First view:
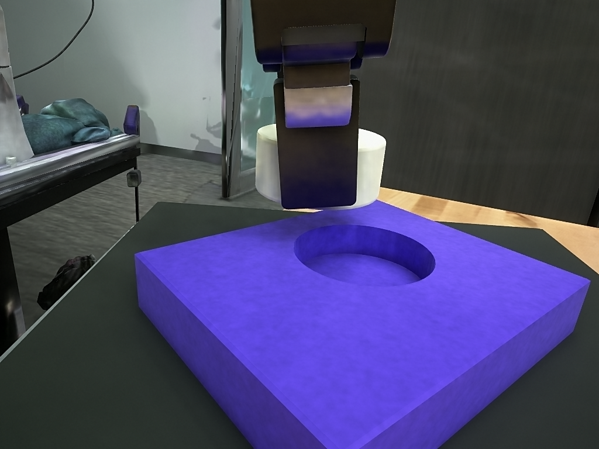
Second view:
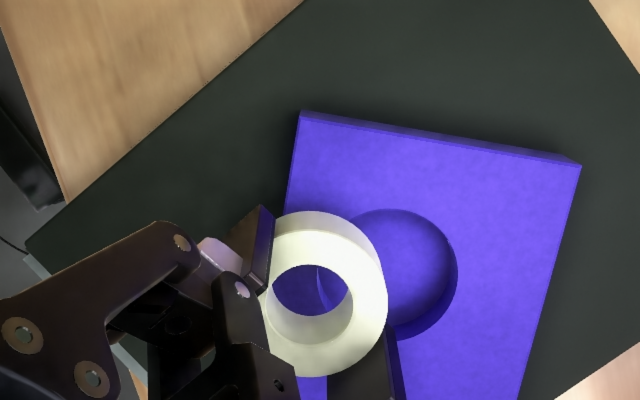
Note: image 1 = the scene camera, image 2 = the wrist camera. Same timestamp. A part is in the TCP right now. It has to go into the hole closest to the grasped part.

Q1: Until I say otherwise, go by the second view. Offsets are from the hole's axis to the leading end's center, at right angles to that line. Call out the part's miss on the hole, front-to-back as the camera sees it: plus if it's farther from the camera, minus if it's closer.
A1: -6.8 mm
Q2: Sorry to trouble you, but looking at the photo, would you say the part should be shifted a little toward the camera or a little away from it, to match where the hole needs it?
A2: away
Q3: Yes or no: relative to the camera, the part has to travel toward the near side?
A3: No
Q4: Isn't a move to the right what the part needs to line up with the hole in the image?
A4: Yes
